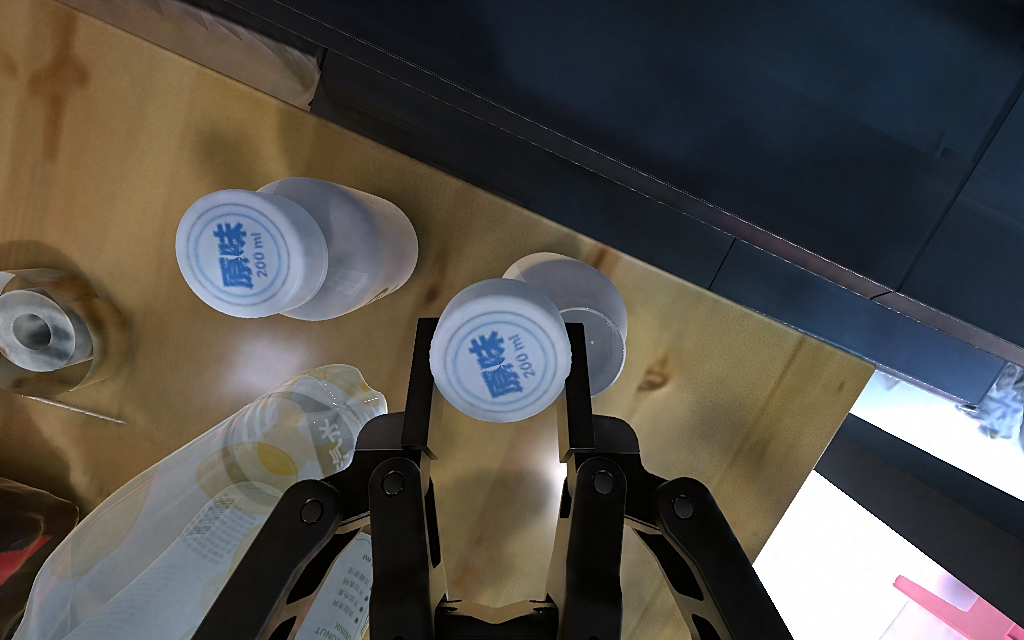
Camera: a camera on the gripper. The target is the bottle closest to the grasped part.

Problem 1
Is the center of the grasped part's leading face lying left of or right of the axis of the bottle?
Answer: left
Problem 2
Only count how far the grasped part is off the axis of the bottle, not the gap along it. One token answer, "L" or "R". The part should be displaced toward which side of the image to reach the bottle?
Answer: R
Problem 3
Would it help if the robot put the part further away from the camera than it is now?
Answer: Yes
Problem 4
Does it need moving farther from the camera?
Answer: Yes.
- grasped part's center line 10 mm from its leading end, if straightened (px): [501, 348]
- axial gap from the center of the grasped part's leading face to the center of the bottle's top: 6.0 mm
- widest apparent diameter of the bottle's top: 101 px
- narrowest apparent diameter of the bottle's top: 95 px
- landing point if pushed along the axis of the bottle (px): [501, 335]
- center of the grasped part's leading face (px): [501, 339]
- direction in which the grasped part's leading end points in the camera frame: [-0.01, -0.35, 0.94]
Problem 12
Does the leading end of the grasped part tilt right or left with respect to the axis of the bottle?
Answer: right
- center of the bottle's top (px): [575, 354]
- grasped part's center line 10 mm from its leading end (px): [501, 353]
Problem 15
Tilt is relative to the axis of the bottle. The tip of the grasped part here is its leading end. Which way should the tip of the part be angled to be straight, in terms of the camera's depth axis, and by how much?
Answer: Away from the camera, 8.3°
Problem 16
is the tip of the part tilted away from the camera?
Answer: no
